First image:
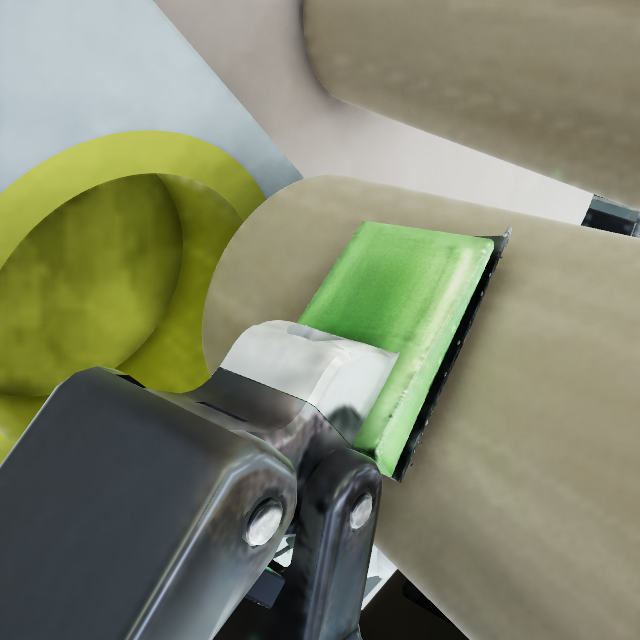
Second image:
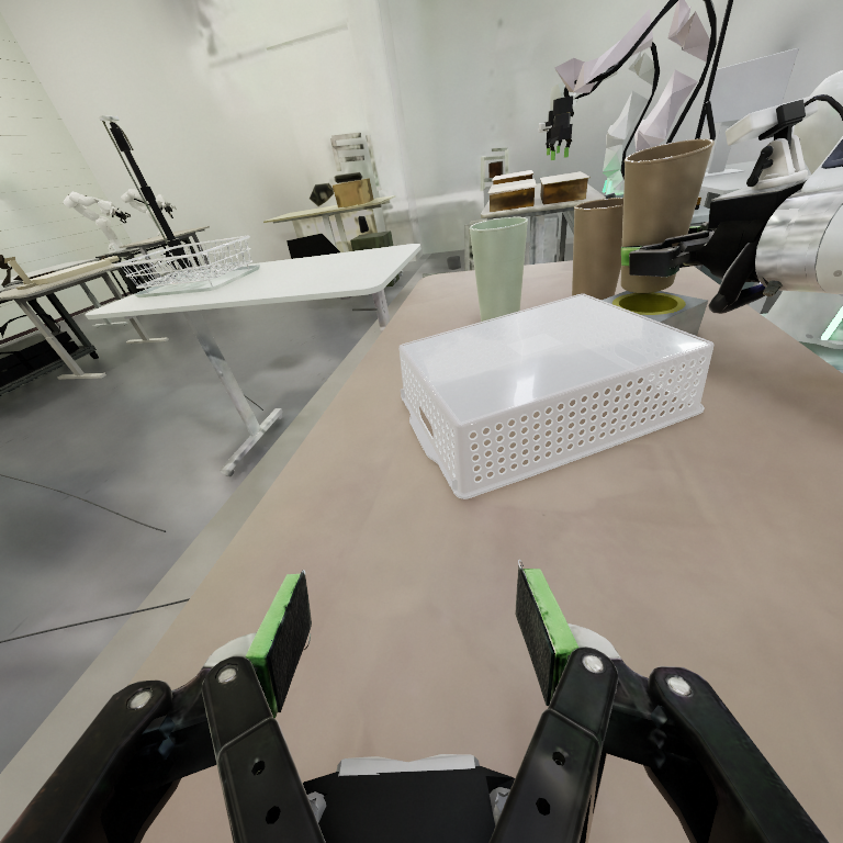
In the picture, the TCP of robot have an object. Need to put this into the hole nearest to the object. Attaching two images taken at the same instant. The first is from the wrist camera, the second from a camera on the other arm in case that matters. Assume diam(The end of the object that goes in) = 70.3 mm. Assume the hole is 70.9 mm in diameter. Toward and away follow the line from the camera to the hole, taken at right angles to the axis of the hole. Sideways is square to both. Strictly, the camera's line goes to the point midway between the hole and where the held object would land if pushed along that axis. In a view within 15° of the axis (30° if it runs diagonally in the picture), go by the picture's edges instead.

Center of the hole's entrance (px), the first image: (141, 327)
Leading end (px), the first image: (306, 299)
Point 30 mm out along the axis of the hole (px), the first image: (225, 388)
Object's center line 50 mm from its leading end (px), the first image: (462, 382)
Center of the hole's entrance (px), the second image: (647, 302)
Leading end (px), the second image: (646, 283)
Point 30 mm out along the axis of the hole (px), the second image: (652, 280)
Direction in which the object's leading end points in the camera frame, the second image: [0.24, 0.74, 0.63]
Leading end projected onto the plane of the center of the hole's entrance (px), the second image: (644, 293)
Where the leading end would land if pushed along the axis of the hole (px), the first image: (271, 280)
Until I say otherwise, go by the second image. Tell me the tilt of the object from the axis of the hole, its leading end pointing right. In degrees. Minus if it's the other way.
3
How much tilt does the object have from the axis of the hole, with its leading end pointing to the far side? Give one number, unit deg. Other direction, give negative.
6
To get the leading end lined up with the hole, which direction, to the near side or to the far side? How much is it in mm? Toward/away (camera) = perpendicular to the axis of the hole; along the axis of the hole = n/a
Near side, 40.3 mm
